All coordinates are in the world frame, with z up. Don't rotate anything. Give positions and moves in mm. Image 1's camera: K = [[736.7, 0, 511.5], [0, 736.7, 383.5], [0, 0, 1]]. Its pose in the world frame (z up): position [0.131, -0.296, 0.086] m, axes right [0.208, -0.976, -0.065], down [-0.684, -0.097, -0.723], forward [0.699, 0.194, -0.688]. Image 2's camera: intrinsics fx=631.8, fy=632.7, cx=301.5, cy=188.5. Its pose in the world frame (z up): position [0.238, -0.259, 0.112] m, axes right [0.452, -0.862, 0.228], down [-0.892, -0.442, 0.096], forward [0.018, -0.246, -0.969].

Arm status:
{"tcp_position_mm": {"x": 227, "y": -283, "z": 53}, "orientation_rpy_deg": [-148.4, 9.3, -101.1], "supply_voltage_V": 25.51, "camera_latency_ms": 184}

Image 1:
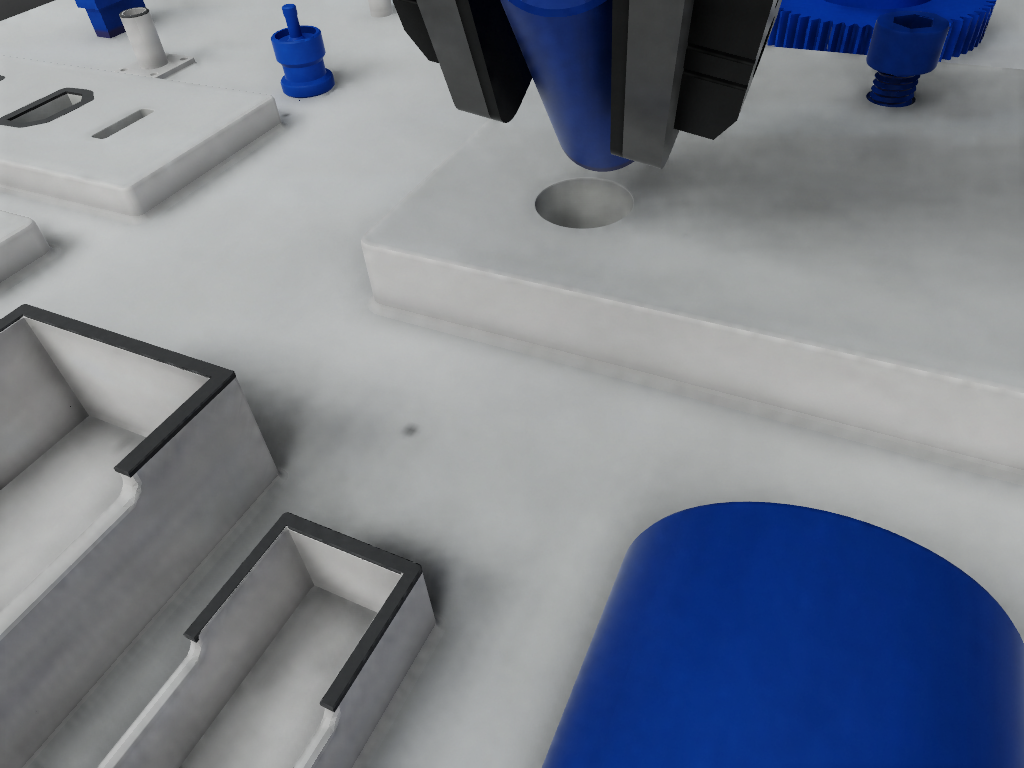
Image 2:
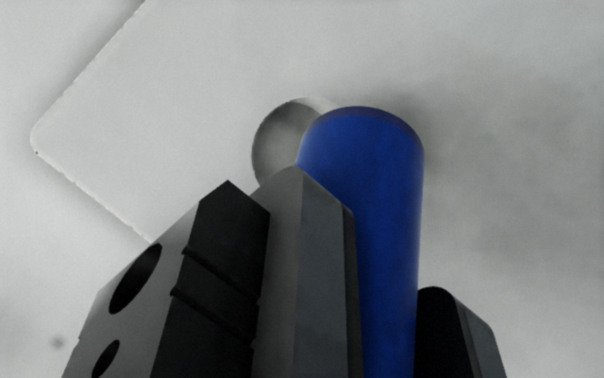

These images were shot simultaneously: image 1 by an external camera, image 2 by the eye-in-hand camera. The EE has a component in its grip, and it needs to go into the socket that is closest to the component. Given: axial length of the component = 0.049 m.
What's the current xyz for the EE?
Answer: {"x": 227, "y": -283, "z": 53}
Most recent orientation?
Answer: [-148.4, 9.3, -101.1]
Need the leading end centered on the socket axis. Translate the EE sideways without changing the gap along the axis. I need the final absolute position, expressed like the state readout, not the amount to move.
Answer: {"x": 225, "y": -280, "z": 53}
